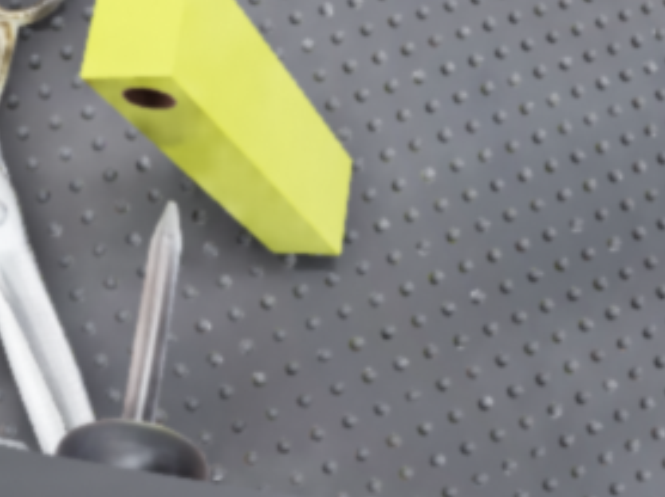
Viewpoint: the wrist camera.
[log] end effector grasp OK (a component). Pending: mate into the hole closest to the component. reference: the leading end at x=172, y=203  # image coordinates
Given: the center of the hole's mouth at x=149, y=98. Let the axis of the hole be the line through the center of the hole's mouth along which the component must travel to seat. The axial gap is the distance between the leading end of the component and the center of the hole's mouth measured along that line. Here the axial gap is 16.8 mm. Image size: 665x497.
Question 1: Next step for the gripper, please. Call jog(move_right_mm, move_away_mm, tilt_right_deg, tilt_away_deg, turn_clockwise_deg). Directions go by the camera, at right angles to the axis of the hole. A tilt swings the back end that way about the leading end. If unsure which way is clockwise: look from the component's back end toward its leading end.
jog(-6.6, -0.2, 0, 8, 0)
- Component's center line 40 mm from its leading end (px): x=134, y=447
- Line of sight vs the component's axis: 65°
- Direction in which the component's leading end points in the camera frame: [0.13, -0.90, 0.42]
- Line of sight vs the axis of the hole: 69°
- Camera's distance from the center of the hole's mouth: 19.3 cm
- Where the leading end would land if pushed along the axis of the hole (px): x=189, y=106
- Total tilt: 8°
